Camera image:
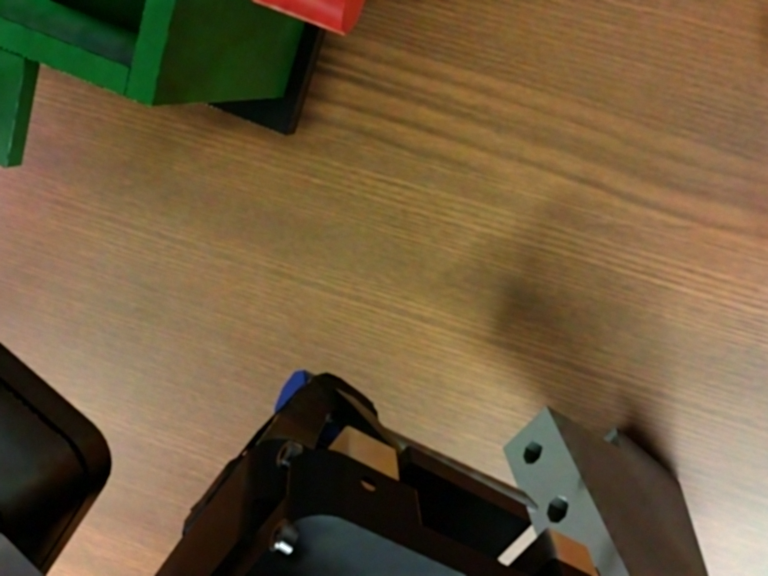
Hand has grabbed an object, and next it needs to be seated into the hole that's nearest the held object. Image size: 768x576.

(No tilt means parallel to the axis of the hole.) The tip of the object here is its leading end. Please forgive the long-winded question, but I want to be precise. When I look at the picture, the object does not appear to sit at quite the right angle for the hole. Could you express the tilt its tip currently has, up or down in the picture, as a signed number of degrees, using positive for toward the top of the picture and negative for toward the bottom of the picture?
+2°
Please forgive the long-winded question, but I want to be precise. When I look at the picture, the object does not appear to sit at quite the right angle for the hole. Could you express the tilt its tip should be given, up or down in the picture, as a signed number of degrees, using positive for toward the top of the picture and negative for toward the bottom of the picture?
-2°
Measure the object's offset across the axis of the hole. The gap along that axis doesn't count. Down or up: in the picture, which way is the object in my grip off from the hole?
down
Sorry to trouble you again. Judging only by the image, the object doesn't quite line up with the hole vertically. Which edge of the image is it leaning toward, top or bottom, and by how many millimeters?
Bottom, 2.9 mm
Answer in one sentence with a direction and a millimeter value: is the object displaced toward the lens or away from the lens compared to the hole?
It is displaced 4.3 mm toward the lens.
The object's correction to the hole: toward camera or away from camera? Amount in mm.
Away from camera, 4.3 mm.
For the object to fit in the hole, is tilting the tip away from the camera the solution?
Yes
